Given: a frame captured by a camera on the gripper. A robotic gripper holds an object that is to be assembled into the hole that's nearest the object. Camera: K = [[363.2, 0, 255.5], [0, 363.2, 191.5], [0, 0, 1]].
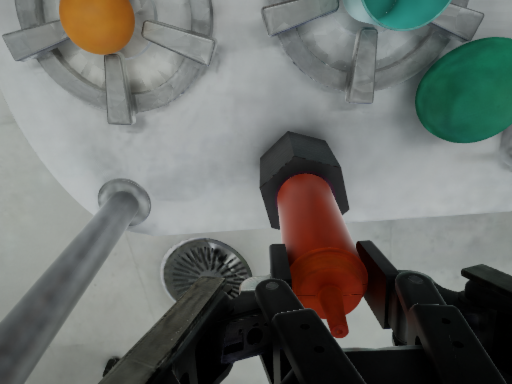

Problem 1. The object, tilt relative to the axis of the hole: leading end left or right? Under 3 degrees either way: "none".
none
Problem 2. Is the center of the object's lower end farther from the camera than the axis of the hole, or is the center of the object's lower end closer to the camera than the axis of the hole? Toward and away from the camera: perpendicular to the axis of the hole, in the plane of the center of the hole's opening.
closer
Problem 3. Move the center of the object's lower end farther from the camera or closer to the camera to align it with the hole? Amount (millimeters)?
farther, 4.1 mm
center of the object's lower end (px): (304, 198)
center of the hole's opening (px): (305, 199)
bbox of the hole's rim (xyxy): [277, 173, 333, 223]
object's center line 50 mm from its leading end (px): (315, 240)
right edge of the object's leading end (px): (331, 191)
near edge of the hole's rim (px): (298, 174)
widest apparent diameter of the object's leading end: 55 px
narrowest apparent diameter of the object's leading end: 49 px
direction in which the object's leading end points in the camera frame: [0.01, -0.41, 0.91]
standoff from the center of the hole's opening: 7.3 mm
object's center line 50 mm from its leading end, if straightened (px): (314, 239)
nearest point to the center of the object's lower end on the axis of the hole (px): (306, 204)
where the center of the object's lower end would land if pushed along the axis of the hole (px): (303, 193)
